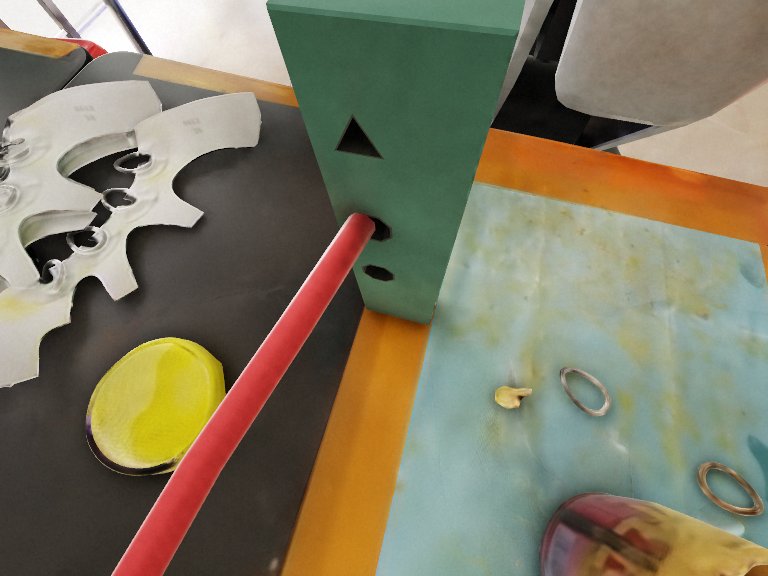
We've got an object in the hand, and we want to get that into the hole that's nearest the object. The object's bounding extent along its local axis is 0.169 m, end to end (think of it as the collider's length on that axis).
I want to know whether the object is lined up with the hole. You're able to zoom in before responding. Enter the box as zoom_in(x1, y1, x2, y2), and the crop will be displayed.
zoom_in(300, 180, 460, 340)
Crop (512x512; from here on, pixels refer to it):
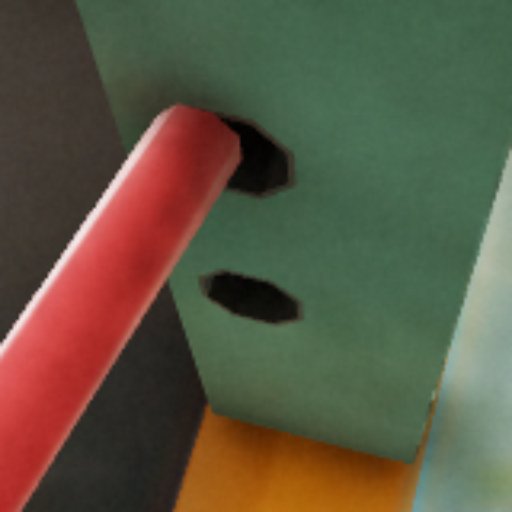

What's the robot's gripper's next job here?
Swing the object's back end 8.4° right, pivoting on its leading end. Shift the object 3 mm right and 4 mm away from the camera. Then slide it straight in.
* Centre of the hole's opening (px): (227, 155)
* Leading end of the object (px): (202, 133)
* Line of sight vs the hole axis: 59.8°
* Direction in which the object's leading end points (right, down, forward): [0.41, -0.84, 0.35]
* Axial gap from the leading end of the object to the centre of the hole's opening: 1 mm
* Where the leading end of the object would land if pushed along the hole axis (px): (205, 124)
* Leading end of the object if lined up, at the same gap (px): (224, 164)
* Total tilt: 8.5°
